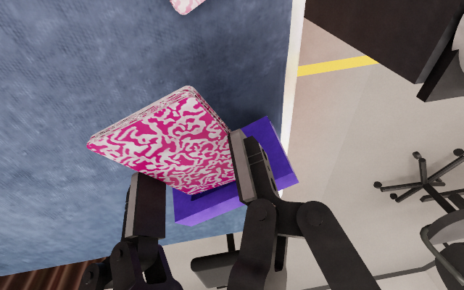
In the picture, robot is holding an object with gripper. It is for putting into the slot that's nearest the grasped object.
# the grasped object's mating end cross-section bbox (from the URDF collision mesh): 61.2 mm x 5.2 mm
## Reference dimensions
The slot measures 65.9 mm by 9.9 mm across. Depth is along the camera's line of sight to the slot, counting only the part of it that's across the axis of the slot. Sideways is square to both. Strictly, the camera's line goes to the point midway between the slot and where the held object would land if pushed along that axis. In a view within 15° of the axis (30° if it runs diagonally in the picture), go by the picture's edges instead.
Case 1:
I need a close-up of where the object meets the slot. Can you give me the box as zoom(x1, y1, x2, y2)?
zoom(60, 50, 300, 290)
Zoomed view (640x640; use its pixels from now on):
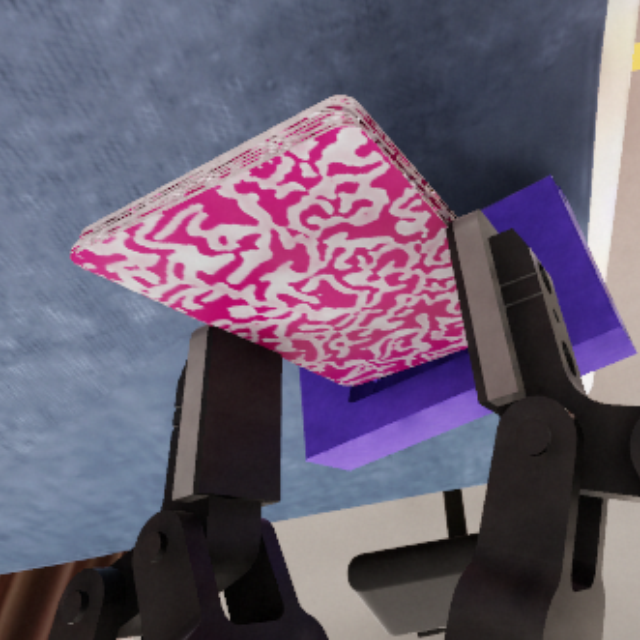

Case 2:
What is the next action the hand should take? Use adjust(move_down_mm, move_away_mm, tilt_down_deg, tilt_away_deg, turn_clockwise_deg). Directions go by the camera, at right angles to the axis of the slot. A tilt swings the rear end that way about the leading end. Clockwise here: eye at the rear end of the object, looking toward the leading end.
adjust(-0.1, 2.9, 0, 1, -4)

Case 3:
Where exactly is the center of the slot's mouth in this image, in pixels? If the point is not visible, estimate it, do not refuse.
(439, 349)

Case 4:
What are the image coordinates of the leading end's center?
(440, 350)

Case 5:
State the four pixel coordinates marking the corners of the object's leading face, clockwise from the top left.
(357, 371), (529, 309), (533, 325), (359, 387)

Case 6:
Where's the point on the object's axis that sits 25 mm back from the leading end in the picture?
(395, 320)

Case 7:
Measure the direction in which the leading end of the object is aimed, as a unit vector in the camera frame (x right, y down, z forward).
[0.42, 0.44, 0.79]

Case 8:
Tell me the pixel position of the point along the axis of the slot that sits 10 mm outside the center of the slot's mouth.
(423, 338)

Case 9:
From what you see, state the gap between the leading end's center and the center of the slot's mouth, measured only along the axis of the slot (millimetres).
4

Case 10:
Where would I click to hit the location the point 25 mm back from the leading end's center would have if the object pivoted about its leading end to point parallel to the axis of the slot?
(394, 319)

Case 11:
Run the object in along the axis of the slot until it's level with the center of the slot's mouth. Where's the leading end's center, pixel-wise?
(446, 354)
